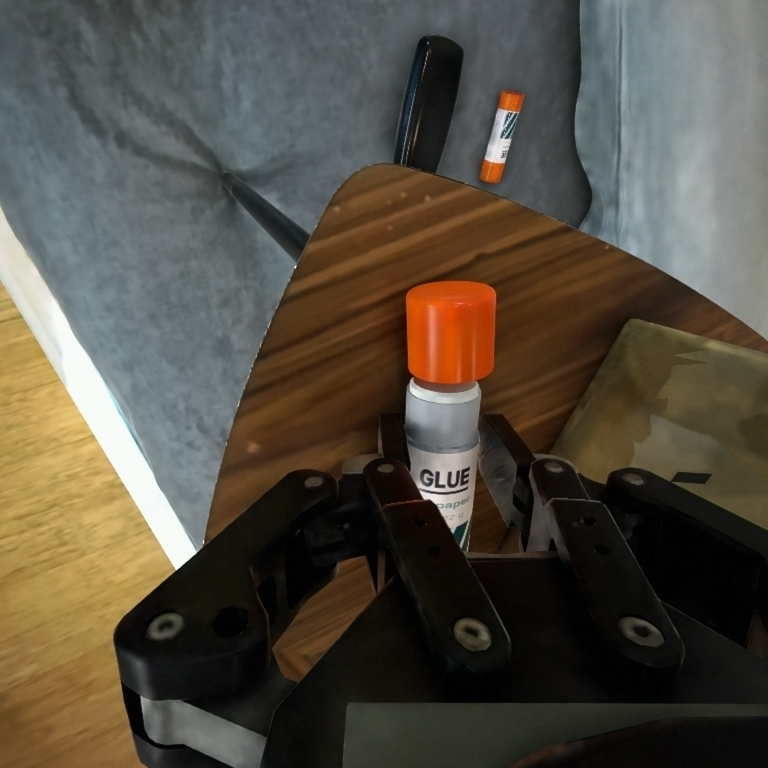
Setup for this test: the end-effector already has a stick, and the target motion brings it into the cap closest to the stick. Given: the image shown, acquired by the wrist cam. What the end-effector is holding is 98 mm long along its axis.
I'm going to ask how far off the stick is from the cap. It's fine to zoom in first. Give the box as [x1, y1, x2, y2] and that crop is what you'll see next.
[330, 320, 560, 550]
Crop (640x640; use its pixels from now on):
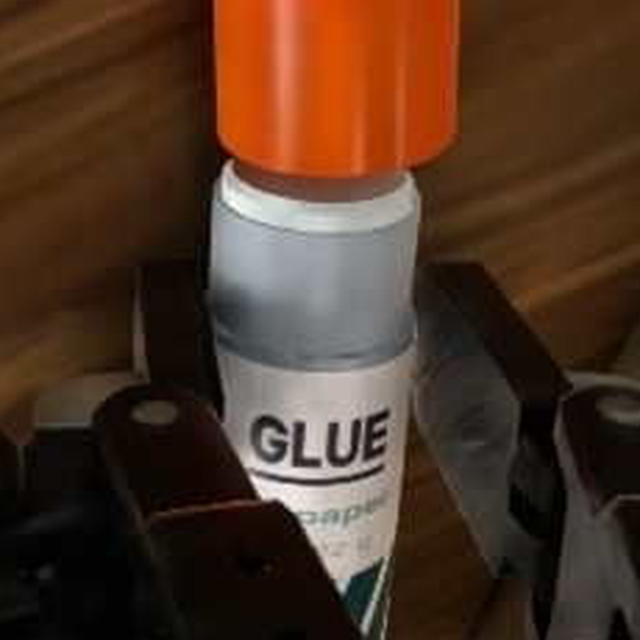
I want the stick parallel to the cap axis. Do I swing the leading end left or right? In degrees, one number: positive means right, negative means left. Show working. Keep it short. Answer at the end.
Leading end at (318, 167)
30 mm back along its center line: (303, 389)
If it were straight, that would be at (321, 384)
The difference has a component of 17.6 px left
At about 7.98 px/mm, that's 17.6 / 7.98 = 2.2 mm
Its back end leans asin(2.2 / 30) = 4° that way, so its leading end points right
So: -4
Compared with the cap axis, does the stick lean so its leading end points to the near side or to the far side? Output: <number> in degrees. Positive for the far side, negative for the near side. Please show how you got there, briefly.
Leading end at (318, 167)
30 mm back along its center line: (303, 389)
If it were straight, that would be at (321, 384)
The difference has a component of 5.3 px to the near side
At about 4.34 px/mm, that's 5.3 / 4.34 = 1.2 mm
Its back end leans asin(1.2 / 30) = 2° that way, so its leading end points to the far side
So: 2
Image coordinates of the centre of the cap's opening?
(335, 129)
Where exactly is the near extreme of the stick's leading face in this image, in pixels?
(318, 205)
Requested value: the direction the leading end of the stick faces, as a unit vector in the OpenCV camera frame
[0.02, -0.93, -0.38]
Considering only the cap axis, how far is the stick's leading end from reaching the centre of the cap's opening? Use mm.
4.6 mm
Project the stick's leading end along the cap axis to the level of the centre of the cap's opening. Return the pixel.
(318, 131)
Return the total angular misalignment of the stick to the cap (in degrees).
5
